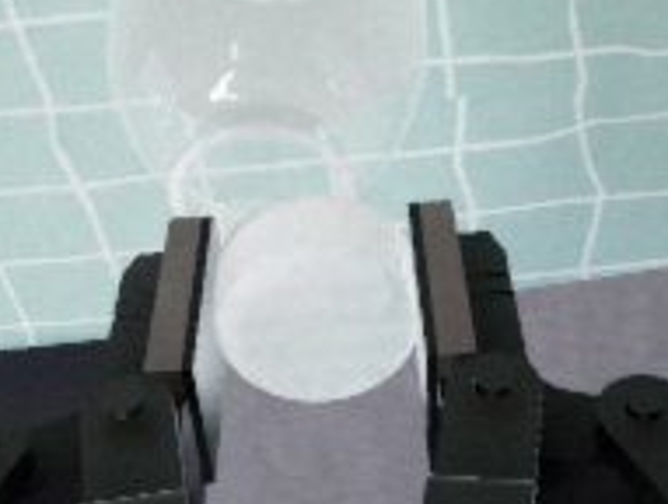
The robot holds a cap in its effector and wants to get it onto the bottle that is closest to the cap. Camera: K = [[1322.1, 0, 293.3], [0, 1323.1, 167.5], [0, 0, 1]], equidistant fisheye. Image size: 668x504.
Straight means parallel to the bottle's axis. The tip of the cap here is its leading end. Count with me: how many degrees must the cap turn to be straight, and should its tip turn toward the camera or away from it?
11 degrees, toward the camera.
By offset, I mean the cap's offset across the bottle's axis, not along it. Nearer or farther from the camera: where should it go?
farther
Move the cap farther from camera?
Yes
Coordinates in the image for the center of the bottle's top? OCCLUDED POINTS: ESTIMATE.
(258, 256)
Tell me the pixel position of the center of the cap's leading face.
(315, 272)
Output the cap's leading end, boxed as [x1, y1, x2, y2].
[216, 191, 413, 345]
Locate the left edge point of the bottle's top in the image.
(175, 254)
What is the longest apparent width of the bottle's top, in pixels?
166 px
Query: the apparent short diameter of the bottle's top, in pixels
109 px
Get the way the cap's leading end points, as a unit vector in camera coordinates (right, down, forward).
[0.00, -0.56, 0.83]
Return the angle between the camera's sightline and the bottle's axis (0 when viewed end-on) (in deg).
49°
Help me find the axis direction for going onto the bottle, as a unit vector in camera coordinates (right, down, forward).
[0.01, -0.71, 0.71]
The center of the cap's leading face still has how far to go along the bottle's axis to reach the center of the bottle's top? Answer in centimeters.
0.48 cm
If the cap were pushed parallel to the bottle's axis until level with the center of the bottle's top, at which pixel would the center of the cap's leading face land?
(315, 249)
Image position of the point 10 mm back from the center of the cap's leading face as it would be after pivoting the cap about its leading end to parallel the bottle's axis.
(315, 323)
